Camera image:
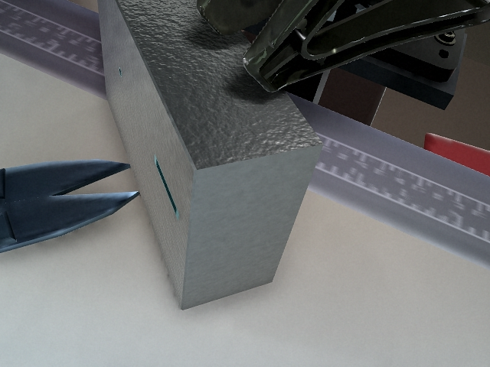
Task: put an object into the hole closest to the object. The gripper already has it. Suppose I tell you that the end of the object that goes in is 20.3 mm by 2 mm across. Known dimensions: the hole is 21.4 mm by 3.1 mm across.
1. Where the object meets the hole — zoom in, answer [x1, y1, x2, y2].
[0, 30, 260, 290]
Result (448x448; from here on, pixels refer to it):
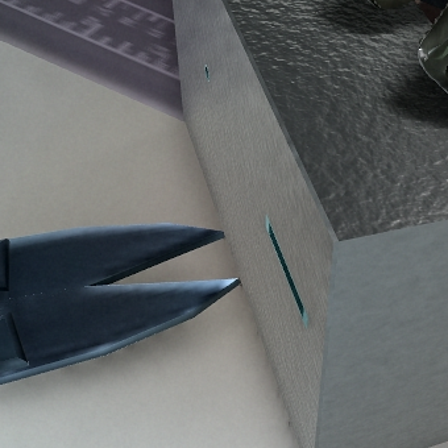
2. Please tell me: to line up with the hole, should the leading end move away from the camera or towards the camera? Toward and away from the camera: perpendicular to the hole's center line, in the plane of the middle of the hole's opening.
Away
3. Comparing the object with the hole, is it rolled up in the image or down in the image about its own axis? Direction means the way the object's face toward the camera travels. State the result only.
Down
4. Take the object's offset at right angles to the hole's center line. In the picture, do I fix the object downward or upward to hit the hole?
Fix it downward in the picture.
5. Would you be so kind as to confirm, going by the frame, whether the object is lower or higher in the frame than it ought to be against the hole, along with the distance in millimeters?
Higher, 3.8 mm
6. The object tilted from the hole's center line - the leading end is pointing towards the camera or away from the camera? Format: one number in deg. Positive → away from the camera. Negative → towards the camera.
-1
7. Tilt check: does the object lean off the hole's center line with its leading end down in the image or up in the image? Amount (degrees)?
Up, 1 degree
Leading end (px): (231, 257)
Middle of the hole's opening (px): (285, 269)
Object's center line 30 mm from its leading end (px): (35, 301)
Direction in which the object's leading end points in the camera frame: [0.91, -0.23, 0.34]
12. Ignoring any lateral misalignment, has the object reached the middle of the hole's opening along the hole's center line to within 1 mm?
No
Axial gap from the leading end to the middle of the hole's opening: 10.2 mm
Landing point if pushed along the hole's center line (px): (291, 245)
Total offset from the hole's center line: 9.7 mm
